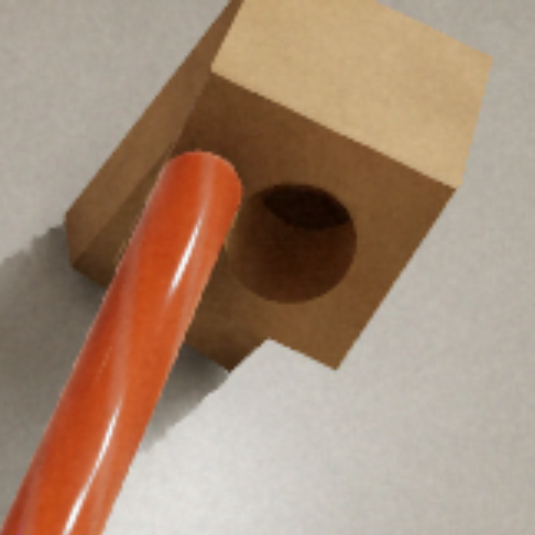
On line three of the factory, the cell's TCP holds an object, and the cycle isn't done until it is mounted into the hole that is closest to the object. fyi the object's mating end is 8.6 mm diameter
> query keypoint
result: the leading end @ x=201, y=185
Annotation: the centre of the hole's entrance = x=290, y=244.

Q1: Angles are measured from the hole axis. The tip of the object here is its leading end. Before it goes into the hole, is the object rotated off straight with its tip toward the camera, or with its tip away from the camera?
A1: It's rotated with its tip toward the camera.

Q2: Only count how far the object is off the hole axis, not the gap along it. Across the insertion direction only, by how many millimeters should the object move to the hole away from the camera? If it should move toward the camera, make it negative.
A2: +5.6 mm
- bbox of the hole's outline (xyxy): [225, 183, 356, 303]
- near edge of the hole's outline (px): x=316, y=186
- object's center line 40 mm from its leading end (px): x=76, y=472
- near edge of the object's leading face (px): x=213, y=151
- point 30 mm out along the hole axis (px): x=232, y=397
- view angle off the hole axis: 28°
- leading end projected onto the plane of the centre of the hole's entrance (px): x=212, y=161
